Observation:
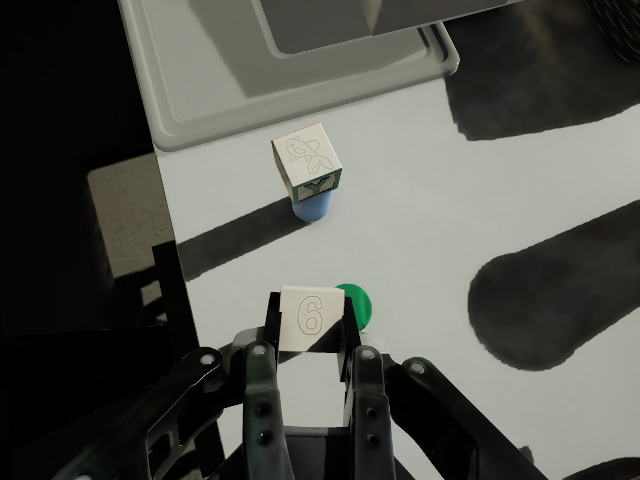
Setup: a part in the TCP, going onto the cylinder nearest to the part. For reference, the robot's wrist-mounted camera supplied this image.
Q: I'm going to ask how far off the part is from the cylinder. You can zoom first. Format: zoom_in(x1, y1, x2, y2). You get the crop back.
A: zoom_in(210, 210, 400, 400)
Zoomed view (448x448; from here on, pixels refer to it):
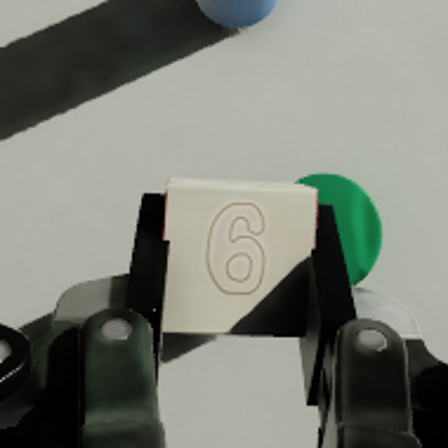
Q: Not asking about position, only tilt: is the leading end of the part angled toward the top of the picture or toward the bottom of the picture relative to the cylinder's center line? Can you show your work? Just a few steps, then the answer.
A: Leading end at (229, 243)
30 mm back along its center line: (238, 261)
If it were straight, that would be at (229, 240)
The difference has a component of 21.0 px toward the bottom of the picture
At about 5.17 px/mm, that's 21.0 / 5.17 = 4.1 mm
Its back end leans asin(4.1 / 30) = 8° that way, so its leading end points toward the top of the picture
Final answer: up
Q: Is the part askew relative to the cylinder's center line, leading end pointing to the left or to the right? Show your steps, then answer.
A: Leading end at (229, 243)
30 mm back along its center line: (238, 261)
If it were straight, that would be at (229, 240)
The difference has a component of 8.9 px to the right
At about 5.05 px/mm, that's 8.9 / 5.05 = 1.8 mm
Its back end leans asin(1.8 / 30) = 3° that way, so its leading end points to the left
Final answer: left
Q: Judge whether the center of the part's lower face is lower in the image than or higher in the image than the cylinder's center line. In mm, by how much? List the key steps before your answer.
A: Leading end at (229, 243), cylinder at (325, 232)
Gap along the axis ≈ 7.2 mm
Pushed straight on, it lands at (229, 243)
Its miss has a component of 11.7 px toward the bottom of the picture
Scale that way ≈ 4.17 px/mm
Offset = 11.7 / 4.17 = 2.8 mm
Final answer: lower, 2.8 mm
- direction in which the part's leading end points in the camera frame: [-0.10, 0.09, 0.99]
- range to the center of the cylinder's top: 20.1 cm
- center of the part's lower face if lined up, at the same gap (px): (329, 231)
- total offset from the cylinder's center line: 23.7 mm
